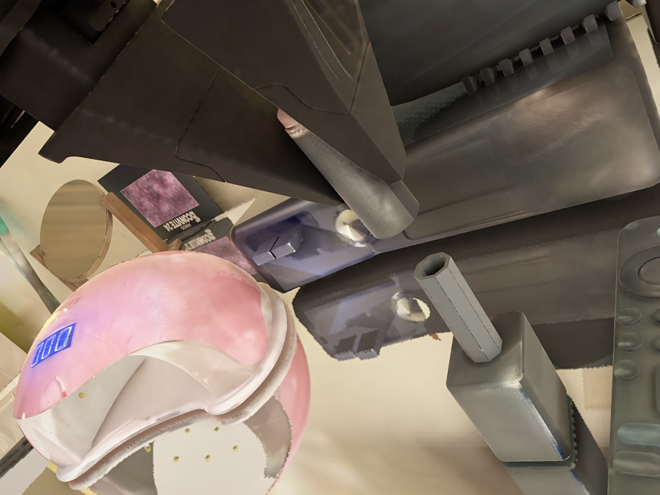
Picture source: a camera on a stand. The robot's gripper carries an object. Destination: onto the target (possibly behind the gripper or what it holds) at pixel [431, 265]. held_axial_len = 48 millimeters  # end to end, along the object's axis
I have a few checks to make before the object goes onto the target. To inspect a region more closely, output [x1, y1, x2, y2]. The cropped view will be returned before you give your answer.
[290, 110, 490, 310]
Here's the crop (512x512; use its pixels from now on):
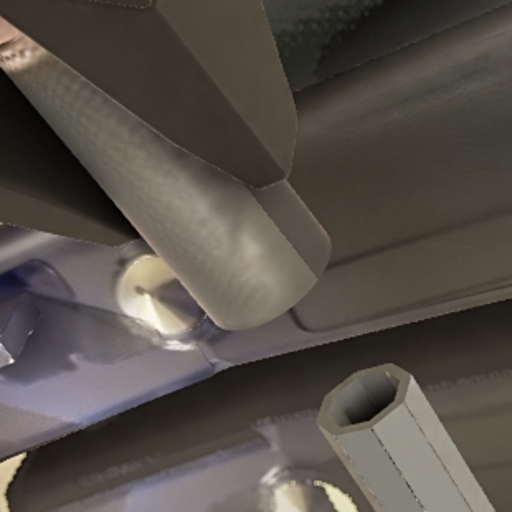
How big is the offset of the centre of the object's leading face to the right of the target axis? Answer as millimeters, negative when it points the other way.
-2
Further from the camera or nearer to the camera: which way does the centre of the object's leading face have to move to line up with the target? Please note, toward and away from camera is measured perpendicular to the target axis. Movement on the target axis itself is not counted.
Nearer
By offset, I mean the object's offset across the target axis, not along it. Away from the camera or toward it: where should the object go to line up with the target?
Toward it
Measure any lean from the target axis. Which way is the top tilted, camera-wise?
Toward the camera.
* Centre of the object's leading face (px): (269, 277)
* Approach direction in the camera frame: [0.55, 0.74, 0.39]
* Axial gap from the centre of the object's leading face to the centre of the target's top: 18 mm
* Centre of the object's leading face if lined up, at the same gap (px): (289, 284)
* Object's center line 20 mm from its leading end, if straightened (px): (182, 142)
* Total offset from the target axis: 5 mm
